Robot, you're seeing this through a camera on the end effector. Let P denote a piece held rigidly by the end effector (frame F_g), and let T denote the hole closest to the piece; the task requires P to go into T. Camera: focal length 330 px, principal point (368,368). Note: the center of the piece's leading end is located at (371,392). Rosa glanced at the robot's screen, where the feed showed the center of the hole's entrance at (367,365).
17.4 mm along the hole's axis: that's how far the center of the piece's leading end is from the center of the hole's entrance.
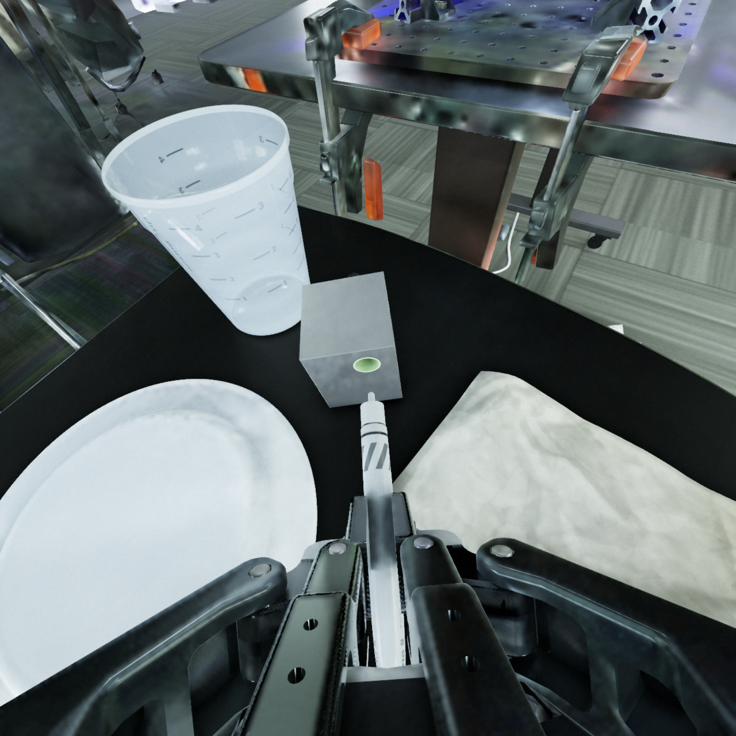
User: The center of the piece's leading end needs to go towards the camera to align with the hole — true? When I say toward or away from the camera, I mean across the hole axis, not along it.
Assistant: no
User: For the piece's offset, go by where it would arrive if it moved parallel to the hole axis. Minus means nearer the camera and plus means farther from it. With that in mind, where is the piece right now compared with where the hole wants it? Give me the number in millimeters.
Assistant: -3 mm
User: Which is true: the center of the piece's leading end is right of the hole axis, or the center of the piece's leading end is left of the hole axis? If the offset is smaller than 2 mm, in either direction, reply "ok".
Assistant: ok
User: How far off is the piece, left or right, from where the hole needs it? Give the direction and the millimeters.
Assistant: 1 mm right
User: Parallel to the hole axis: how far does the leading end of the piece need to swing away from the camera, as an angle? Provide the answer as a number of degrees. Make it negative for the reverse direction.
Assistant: -1
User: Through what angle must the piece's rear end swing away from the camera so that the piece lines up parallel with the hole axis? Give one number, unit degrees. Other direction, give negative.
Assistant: 1
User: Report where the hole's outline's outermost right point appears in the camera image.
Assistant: (379,364)
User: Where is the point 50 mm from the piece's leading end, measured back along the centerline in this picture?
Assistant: (379,502)
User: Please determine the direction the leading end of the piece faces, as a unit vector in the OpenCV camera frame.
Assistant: [-0.06, -0.84, 0.54]
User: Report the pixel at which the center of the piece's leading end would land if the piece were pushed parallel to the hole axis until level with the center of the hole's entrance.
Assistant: (368,362)
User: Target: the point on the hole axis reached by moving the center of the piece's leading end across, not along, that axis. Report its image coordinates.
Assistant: (369,395)
